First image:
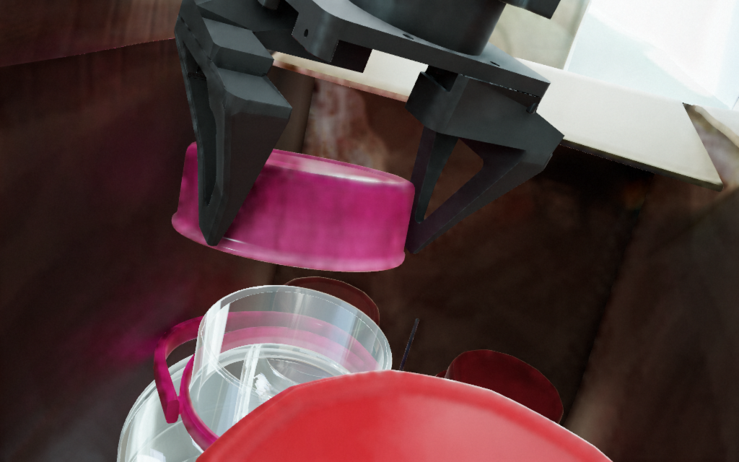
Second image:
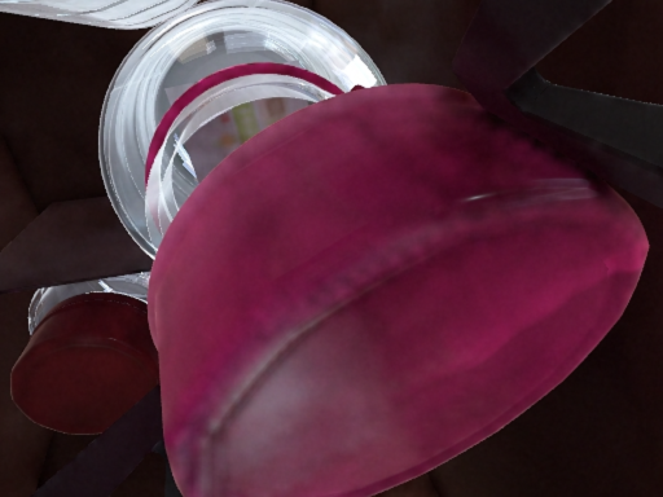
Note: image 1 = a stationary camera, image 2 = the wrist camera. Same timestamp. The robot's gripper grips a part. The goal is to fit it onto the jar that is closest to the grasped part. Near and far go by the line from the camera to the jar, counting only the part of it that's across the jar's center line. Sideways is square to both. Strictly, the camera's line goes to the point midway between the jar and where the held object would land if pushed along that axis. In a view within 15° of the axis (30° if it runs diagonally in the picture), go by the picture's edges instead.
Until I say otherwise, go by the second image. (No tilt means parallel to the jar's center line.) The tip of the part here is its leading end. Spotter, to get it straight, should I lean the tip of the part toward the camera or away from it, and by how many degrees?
Away from the camera, 15°
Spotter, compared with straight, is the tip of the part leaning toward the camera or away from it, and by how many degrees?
Toward the camera, 15°
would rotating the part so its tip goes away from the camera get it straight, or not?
yes
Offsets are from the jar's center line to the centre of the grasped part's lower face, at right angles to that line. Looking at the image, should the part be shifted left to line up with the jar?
Yes
